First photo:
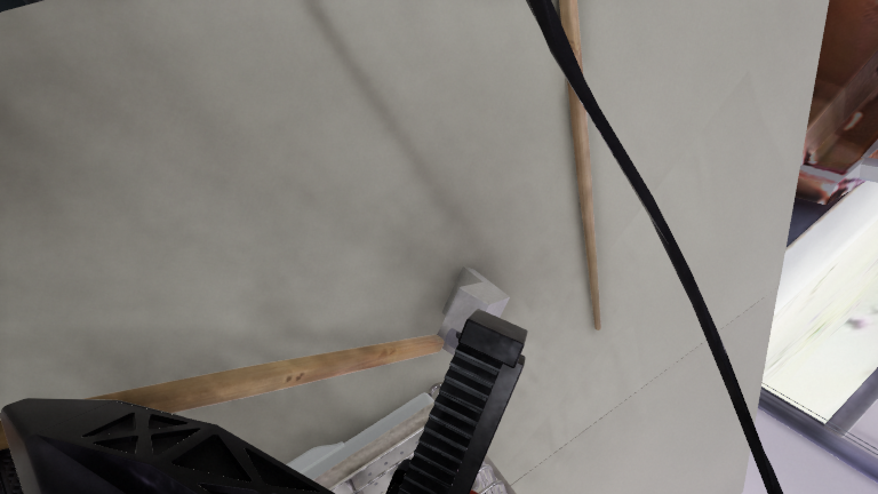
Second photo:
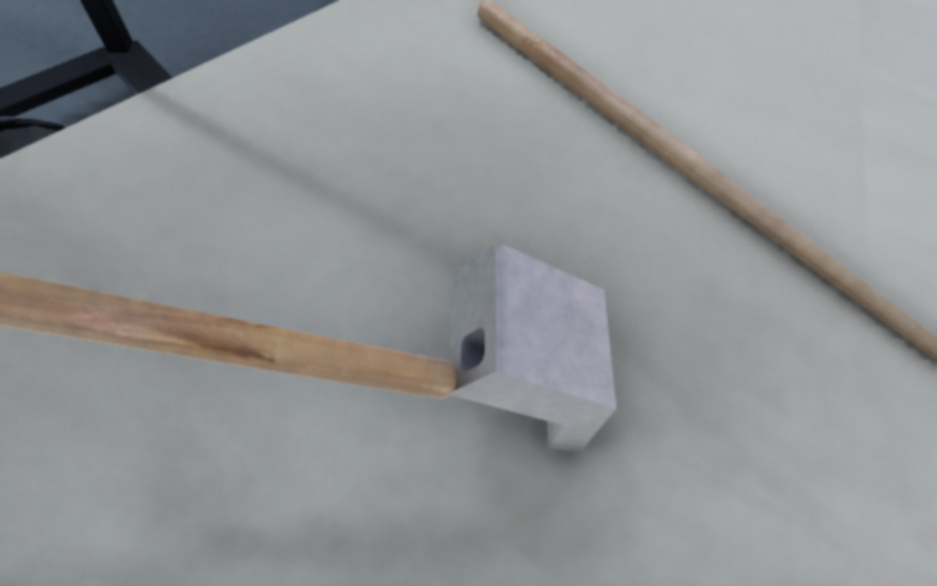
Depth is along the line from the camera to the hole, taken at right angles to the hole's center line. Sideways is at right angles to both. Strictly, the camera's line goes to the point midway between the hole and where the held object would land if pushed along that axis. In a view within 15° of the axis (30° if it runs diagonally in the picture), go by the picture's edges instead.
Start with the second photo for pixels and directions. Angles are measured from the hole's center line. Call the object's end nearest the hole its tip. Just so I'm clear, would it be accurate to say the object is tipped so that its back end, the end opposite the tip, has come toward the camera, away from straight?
No

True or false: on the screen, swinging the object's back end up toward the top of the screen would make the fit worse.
False

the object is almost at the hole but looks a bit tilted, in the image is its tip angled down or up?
its tip is angled up.

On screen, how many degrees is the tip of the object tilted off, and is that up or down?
5°, up

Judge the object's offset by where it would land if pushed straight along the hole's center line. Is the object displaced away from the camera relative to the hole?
Yes

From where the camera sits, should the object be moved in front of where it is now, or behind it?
in front

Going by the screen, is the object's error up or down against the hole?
The error is down on the screen.

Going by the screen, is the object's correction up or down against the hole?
The correction is up on the screen.

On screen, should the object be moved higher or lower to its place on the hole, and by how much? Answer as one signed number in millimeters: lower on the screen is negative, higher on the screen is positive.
+7.8 mm
